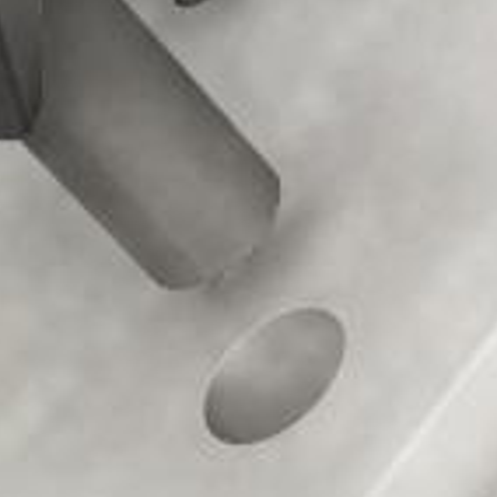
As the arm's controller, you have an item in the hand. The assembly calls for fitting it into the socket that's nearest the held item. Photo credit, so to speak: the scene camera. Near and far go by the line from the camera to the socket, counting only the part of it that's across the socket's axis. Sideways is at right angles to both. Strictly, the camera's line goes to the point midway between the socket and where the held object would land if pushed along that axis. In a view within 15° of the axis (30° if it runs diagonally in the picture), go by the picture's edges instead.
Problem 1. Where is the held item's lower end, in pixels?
(214, 226)
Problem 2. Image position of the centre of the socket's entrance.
(272, 374)
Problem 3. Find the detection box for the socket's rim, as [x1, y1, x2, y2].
[203, 306, 343, 442]
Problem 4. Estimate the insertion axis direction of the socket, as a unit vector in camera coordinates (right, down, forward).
[0.56, 0.61, 0.56]
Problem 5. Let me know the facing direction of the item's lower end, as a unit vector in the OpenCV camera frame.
[0.55, 0.60, 0.59]
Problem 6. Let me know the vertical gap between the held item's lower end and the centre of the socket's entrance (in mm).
16
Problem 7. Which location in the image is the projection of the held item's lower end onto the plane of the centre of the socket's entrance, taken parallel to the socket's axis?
(307, 327)
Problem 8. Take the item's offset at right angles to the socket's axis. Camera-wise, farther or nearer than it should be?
Farther
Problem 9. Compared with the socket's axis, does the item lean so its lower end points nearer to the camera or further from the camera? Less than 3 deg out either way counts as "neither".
neither
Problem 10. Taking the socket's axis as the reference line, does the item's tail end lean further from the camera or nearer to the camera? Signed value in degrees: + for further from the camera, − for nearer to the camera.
-2
